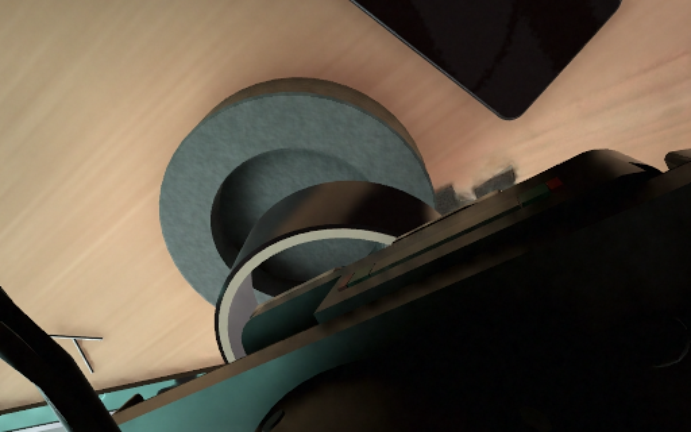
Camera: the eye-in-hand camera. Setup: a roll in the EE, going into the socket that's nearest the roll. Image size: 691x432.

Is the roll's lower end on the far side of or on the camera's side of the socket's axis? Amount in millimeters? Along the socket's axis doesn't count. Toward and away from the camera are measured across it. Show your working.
Leading end at (353, 285), socket at (299, 231)
Gap along the axis ≈ 55.2 mm
Pushed straight in, it lands at (352, 215)
Its miss has a component of 21.5 px towards the camera
Scale that way ≈ 1.81 px/mm
Offset = 21.5 / 1.81 = 11.9 mm
Final answer: 11.9 mm to the camera's side

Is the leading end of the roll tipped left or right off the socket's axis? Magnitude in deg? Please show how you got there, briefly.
Leading end at (353, 285)
10 mm back along its center line: (351, 302)
If it were straight, that would be at (353, 302)
The difference has a component of 1.8 px left
At about 2.83 px/mm, that's 1.8 / 2.83 = 0.6 mm
Its tail end leans asin(0.6 / 10) = 3° that way, so its leading end points right
Final answer: 3° right
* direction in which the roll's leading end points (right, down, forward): [0.07, -0.47, 0.88]
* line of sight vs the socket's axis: 31°
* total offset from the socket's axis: 27.4 mm
